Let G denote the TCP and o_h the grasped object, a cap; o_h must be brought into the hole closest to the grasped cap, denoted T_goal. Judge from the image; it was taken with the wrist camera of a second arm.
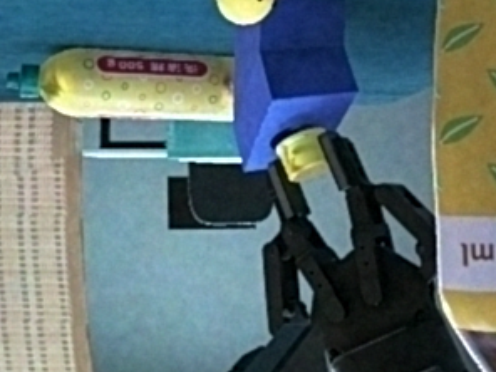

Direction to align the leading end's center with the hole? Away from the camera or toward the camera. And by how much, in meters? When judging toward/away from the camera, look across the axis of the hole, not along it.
Can't tell exactly from this view: somewhere between 0.006 m away and 0.018 m away. A closer look or another angle would help.
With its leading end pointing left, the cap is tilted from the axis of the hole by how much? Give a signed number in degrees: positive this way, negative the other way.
+5
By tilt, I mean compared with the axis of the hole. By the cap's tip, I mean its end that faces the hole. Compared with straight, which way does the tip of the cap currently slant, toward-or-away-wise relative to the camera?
Toward the camera
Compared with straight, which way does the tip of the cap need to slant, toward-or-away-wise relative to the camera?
Away from the camera
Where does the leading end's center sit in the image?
(300, 139)
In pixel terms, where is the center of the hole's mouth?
(295, 137)
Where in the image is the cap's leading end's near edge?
(298, 131)
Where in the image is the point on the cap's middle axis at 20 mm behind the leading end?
(311, 168)
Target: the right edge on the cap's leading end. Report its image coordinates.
(324, 129)
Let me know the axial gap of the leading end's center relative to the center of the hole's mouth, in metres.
0.009 m
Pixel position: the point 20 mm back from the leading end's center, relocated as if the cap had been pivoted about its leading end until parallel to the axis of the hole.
(309, 168)
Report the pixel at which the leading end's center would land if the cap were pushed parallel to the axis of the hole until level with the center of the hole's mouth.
(296, 126)
